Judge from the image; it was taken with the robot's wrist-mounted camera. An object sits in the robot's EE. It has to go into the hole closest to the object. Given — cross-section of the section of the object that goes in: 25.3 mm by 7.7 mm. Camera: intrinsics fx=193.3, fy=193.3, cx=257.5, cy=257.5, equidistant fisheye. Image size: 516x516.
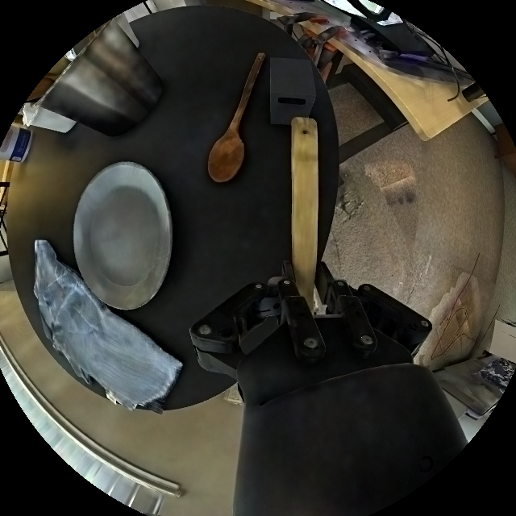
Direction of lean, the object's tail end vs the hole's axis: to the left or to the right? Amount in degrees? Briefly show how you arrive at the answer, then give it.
Leading end at [304, 118]
50 mm back along its center line: [306, 162]
If it were straight, that would be at [306, 163]
The difference has a component of 0.4 px to the left
At about 1.11 px/mm, that's 0.4 / 1.11 = 0.4 mm
Its tail end leans asin(0.4 / 50) = 0° that way
=> 0°
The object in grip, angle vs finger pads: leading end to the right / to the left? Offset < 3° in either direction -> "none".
none
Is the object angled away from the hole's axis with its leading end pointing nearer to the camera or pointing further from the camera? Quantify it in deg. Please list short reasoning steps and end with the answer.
If it were straight, the object would be seen about 57° from end-on
It's seen about 53° from end-on
Its tail end leans 57 - 53 = 4° nearer to the camera, so its leading end points further from the camera
=> 4° further
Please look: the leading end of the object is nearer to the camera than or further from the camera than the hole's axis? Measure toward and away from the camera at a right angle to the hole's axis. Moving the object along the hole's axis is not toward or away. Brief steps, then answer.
Leading end at [304, 118], hole at [291, 100]
Gap along the axis ≈ 20.0 mm
Pushed straight in, it lands at [302, 103]
Its miss has a component of 2.8 px further from the camera
Scale that way ≈ 0.56 px/mm
Offset = 2.8 / 0.56 = 5.0 mm
=> Further
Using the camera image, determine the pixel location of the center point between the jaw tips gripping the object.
[302, 271]
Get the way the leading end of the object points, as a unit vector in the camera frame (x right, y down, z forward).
[0.04, -1.00, -0.07]
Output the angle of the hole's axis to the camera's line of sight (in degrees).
51
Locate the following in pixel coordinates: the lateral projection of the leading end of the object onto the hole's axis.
[292, 116]
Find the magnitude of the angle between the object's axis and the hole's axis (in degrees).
4
